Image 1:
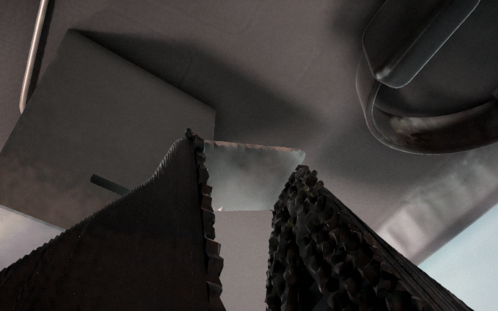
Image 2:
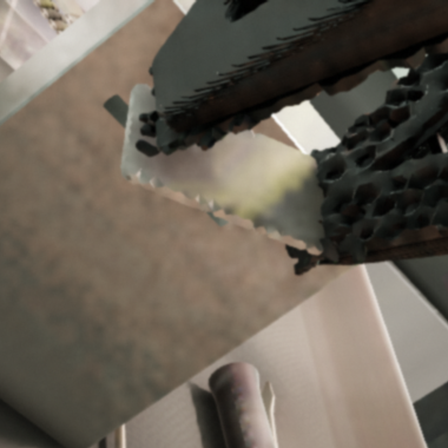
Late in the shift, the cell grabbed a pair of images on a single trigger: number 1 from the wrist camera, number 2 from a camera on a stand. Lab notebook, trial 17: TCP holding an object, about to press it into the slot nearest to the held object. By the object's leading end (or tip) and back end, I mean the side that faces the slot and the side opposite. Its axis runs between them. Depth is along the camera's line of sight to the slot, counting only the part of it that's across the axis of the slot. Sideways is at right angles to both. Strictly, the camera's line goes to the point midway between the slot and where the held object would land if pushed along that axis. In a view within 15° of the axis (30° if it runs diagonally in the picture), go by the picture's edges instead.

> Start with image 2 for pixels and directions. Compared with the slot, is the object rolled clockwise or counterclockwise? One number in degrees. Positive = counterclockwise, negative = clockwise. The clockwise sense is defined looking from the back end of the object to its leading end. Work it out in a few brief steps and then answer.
Across its leading end, its midline runs from [133, 81] to [317, 161]
Matched to the slot, that would run from [158, 54] to [292, 183]
So it's rolled about 22° counterclockwise
Answer: 22
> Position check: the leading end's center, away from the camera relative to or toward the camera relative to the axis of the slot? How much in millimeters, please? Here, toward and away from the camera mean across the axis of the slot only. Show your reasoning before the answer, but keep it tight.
Image 2: leading end at [230, 123], slot at [171, 163]
Image 1: leading end at [223, 209], slot at [140, 199]
Let g be the gap along the axis, d the offset away from image 2's camera, and s the offset to the right in image 2
s ≈ 9.0 mm
In image 2 it looks -6.8 mm out along the axis: 0.43 g + 0.9 d - 0.05 s = -6.8
In image 1 it looks 10.5 mm out along the axis: 0.7 g + 0.28 d - 0.65 s = 10.5
Solving: g = 32.4 mm, d = -22.5 mm
Answer: 22.5 mm toward
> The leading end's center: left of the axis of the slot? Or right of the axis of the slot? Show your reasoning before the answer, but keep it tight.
Leading end at [230, 123], slot at [171, 163]
Gap along the axis ≈ 32.1 mm
Pushed straight in, it lands at [229, 50]
Its miss has a component of 51.4 px right
Scale that way ≈ 5.72 px/mm
Offset = 51.4 / 5.72 = 9.0 mm
Answer: right
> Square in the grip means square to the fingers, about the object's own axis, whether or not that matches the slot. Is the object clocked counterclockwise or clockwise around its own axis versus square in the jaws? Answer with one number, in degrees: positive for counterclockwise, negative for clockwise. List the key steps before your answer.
Across its leading end, its midline runs from [133, 81] to [317, 161]
Square in the fingers, that would run from [162, 52] to [289, 185]
So it's rolled about 25° counterclockwise
Answer: 25
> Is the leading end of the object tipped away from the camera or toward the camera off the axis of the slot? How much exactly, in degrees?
16° toward
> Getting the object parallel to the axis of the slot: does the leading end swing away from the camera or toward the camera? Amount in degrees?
16° away
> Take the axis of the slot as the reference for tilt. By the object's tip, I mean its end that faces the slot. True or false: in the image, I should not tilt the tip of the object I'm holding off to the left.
True
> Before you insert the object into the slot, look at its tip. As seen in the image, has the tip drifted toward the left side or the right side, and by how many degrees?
The left side, 2 degrees
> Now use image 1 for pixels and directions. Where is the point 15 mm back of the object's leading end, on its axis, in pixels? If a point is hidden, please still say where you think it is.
[248, 162]
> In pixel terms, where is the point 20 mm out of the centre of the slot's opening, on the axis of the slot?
[173, 160]
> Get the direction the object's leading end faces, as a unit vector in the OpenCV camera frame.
[-0.39, 0.78, 0.49]
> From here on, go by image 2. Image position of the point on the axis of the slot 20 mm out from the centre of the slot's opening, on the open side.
[165, 215]
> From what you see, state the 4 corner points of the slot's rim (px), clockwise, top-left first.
[101, 104], [116, 92], [235, 217], [221, 228]
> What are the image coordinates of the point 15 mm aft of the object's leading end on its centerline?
[232, 194]
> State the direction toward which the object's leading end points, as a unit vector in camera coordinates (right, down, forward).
[-0.11, -0.74, 0.66]
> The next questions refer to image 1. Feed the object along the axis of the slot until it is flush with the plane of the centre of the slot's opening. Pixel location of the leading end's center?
[159, 271]
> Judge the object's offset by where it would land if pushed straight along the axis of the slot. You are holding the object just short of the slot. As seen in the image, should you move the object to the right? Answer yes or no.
No
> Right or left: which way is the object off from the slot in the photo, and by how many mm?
Right, 18.4 mm
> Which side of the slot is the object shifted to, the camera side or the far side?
The camera side, 15.5 mm.
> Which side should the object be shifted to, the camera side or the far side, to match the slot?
The far side, 15.5 mm.
